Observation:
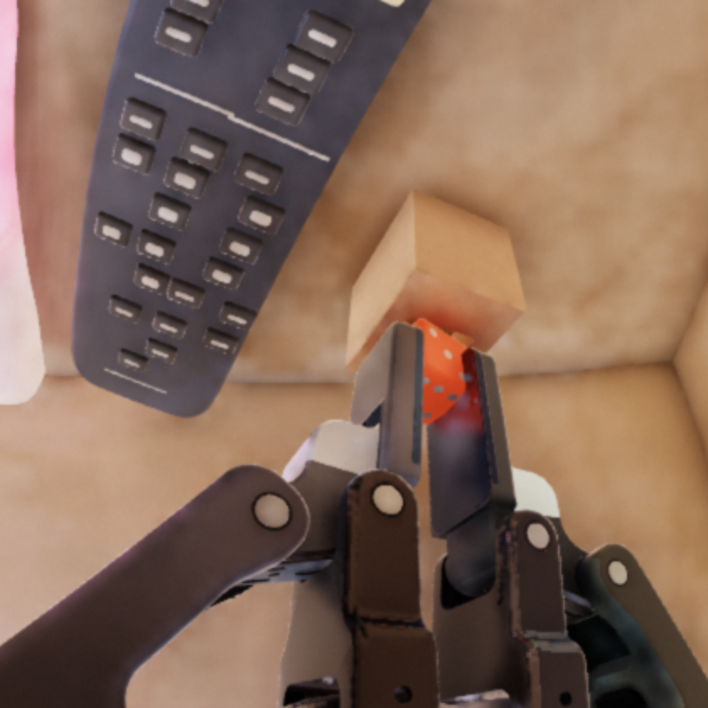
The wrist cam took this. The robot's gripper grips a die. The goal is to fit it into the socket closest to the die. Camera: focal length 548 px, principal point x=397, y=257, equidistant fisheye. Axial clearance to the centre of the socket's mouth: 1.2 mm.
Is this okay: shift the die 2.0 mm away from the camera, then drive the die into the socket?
Not yet. Tilt the die's back end 5.1° away from the camera, pivoting on its leading end. Turn it 14.2° counterclockwise, as seen from its back end. Then make that move, and push it straight in.
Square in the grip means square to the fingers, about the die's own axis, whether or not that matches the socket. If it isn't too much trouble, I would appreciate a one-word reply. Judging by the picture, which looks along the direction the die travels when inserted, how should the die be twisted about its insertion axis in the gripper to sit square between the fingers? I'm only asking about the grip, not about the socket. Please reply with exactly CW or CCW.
CCW
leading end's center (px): x=423, y=348
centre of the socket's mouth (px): x=424, y=350
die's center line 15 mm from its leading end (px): x=425, y=397
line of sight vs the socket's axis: 50.2°
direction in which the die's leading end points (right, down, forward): [0.01, -0.58, 0.82]
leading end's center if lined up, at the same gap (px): x=424, y=353
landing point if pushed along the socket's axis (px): x=423, y=344
